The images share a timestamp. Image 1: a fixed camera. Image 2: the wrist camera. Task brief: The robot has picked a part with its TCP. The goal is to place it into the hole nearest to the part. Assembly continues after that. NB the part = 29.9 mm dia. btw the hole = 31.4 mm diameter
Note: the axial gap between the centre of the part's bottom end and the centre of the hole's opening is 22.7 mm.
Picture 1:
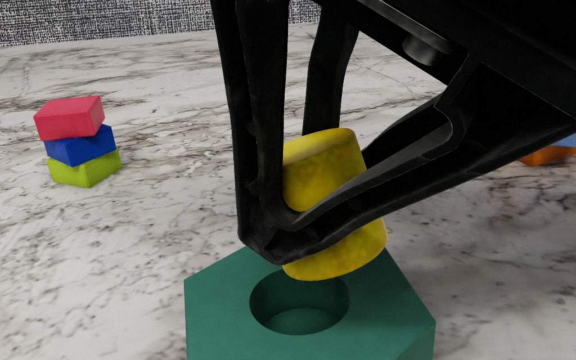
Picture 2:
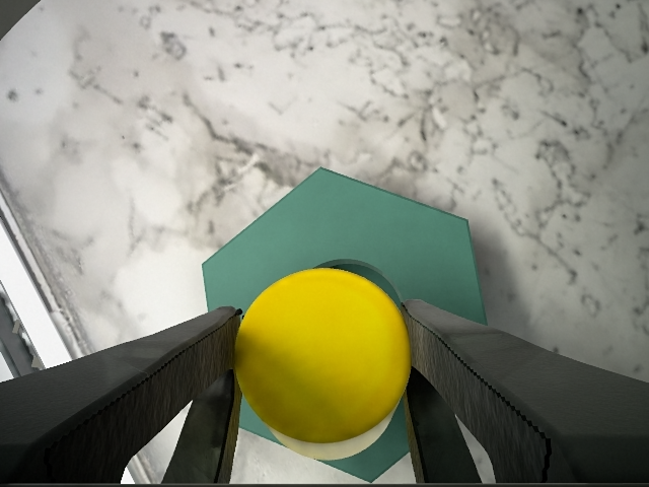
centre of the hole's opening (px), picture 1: [299, 297]
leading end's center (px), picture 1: [335, 252]
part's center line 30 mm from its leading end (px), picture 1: [299, 151]
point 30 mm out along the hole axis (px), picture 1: [293, 215]
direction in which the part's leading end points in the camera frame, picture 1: [0.34, 0.91, 0.25]
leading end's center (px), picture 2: [327, 386]
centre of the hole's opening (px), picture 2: [344, 320]
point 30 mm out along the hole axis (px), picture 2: [337, 324]
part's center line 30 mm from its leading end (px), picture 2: [322, 349]
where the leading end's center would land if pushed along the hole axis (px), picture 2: [334, 373]
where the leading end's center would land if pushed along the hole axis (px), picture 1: [337, 315]
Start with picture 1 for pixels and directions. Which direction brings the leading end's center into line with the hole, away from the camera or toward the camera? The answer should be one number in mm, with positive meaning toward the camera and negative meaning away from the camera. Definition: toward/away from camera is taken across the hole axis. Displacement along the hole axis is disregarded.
-8
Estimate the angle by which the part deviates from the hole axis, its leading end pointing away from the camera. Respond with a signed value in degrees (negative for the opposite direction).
-11
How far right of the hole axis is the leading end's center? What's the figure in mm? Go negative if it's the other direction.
11
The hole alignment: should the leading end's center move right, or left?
left
